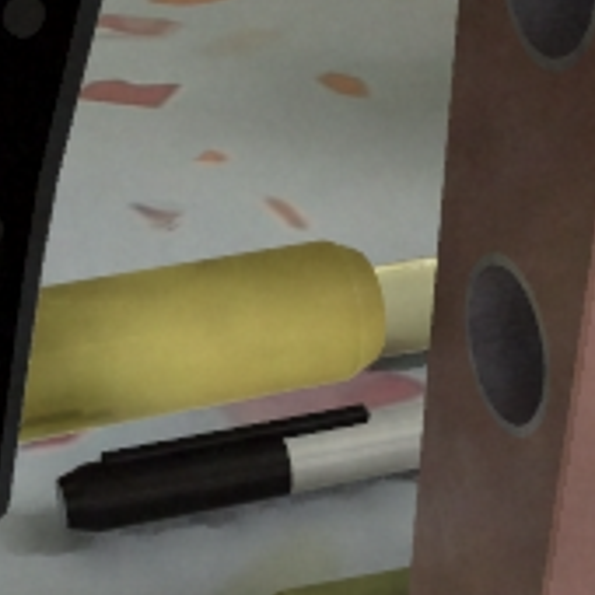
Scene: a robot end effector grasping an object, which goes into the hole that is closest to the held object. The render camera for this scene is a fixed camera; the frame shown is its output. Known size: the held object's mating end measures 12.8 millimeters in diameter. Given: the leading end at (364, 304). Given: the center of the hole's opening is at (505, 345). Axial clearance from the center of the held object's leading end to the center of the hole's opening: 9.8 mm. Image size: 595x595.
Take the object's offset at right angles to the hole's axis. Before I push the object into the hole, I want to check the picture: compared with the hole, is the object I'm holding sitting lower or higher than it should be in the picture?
higher
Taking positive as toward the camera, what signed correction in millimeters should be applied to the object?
+6.5 mm
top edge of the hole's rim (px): (491, 264)
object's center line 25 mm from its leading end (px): (96, 352)
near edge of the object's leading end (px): (387, 299)
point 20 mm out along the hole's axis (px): (290, 385)
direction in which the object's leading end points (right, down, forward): [0.95, -0.18, 0.26]
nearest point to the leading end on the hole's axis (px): (401, 364)
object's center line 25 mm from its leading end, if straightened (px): (94, 351)
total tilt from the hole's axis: 1 degree
